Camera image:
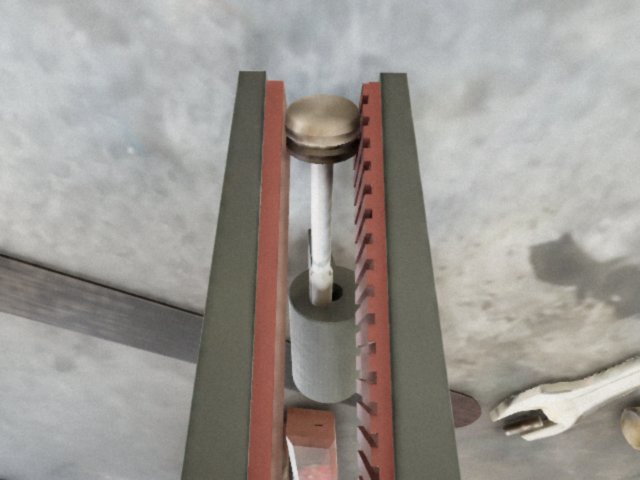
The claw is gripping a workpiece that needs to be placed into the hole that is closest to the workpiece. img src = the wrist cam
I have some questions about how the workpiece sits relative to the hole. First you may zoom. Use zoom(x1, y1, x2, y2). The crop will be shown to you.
zoom(260, 190, 420, 350)
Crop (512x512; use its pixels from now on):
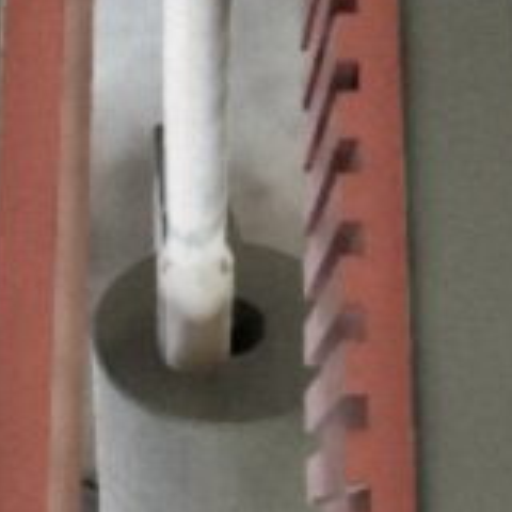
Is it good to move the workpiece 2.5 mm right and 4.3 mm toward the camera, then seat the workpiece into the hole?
Not yet. That move goes the wrong way. Tilt the workpiece's rear end 7° away from the camera, pivoting on its leading end. Move the workpiece 2.5 mm right and 4.3 mm away from the camera. Then slide it straight in.
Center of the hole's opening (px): (223, 325)
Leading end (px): (194, 346)
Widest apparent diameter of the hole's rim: 88 px
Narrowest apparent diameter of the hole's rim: 60 px
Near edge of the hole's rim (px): (223, 356)
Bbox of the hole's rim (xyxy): [179, 296, 268, 356]
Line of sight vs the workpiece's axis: 38°
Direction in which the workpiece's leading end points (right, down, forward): [0.00, 0.72, 0.70]
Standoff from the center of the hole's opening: 1.6 mm
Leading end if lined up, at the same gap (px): (224, 311)
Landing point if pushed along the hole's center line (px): (194, 360)
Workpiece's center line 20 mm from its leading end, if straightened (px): (196, 158)
